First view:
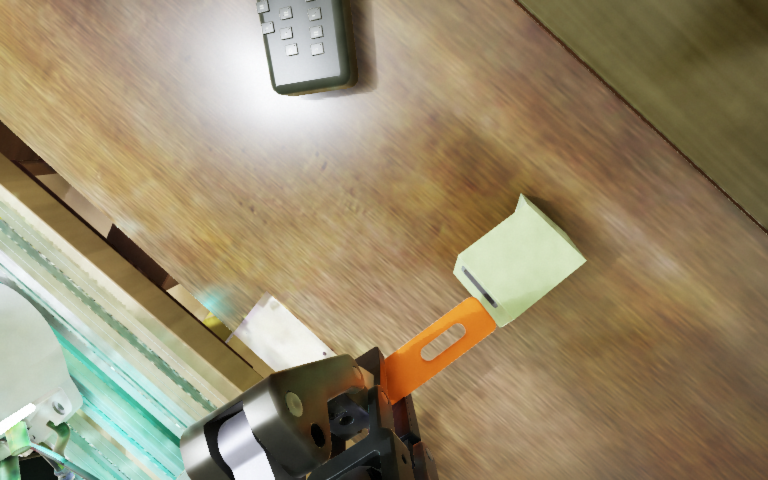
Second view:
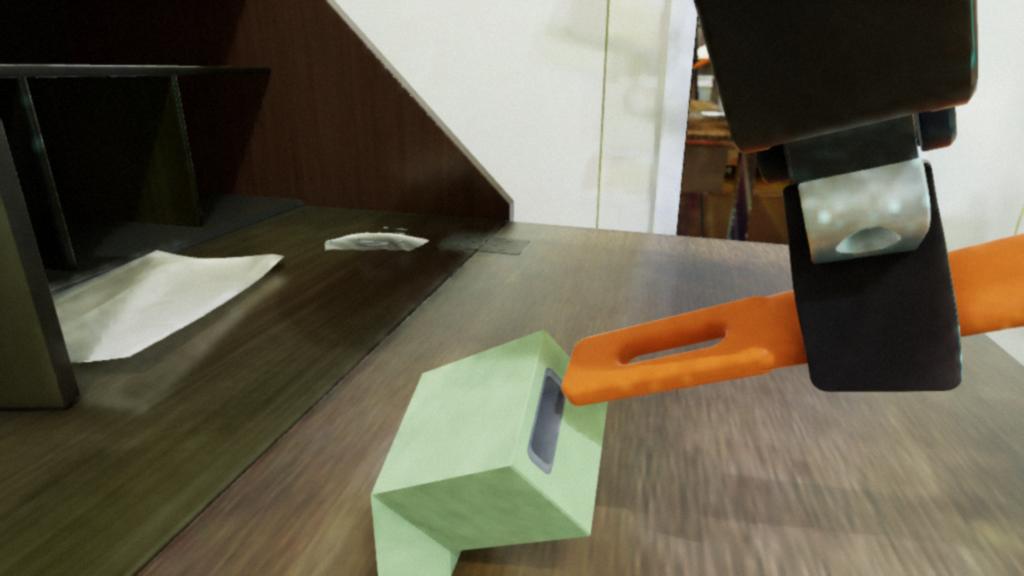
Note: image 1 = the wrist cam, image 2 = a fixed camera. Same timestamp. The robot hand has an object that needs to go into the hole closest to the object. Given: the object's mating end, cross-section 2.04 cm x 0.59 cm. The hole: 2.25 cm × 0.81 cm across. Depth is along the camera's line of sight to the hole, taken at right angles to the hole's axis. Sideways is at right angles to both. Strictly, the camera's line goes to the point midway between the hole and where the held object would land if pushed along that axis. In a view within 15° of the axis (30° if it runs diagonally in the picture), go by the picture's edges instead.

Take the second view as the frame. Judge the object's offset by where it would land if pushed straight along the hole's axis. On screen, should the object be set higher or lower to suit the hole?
lower
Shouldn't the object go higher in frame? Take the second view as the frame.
No
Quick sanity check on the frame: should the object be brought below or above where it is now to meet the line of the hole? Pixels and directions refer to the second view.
Below
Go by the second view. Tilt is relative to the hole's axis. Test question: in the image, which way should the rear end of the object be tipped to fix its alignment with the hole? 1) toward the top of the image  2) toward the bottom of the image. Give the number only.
1
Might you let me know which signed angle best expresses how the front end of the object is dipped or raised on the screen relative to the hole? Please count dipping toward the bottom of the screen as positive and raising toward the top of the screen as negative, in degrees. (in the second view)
-3.9°
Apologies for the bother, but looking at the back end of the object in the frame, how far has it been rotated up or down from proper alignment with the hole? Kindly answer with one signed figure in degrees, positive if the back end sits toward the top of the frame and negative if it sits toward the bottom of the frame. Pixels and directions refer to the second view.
-3.9°
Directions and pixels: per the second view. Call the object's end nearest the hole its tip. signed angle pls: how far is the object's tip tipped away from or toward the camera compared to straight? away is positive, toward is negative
-1.9°
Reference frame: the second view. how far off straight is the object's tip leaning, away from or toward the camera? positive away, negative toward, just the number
-1.9°
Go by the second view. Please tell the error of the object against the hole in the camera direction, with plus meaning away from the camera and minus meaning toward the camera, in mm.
+6.8 mm
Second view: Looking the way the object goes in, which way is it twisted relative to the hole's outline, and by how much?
Clockwise, 6.2°
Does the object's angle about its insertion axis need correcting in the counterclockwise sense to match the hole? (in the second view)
Yes.
